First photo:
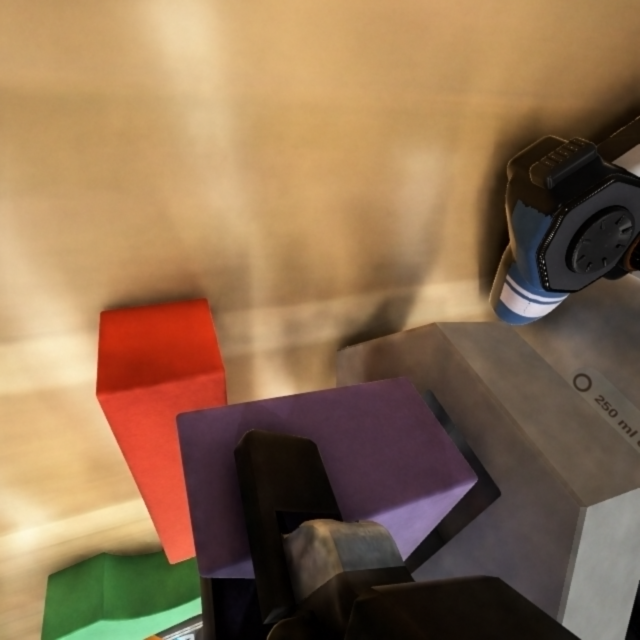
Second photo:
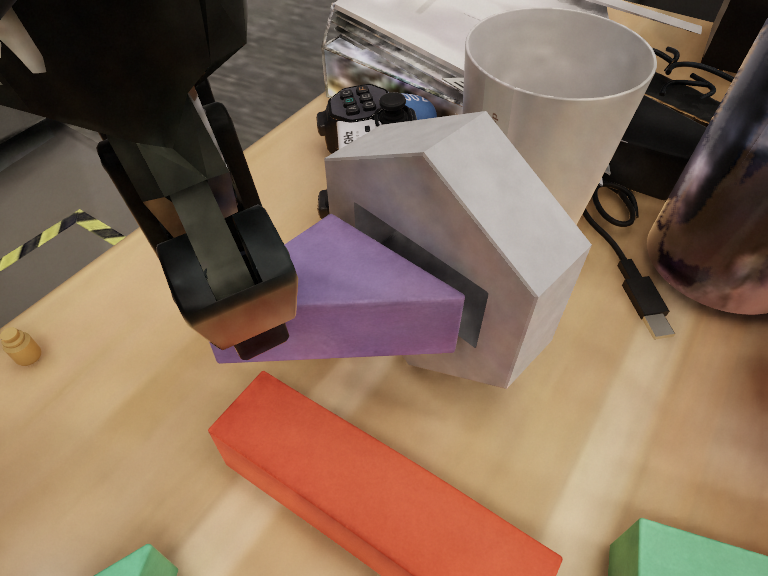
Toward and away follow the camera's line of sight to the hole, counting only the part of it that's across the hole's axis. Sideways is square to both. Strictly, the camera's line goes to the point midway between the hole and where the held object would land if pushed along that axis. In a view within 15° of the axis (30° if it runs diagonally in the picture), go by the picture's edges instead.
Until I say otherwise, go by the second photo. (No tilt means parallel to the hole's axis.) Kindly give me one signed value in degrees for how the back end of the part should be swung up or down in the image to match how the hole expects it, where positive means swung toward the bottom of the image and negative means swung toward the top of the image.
-2°

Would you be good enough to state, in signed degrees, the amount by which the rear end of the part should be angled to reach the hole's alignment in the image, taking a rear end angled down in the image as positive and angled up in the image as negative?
-2°

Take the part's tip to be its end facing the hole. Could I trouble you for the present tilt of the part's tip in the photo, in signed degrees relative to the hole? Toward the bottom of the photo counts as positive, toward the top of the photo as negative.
-2°

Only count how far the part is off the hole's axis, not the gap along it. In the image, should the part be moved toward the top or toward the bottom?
Bottom

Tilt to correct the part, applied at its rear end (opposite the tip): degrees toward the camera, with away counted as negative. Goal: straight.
-3°

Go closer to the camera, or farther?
Closer.
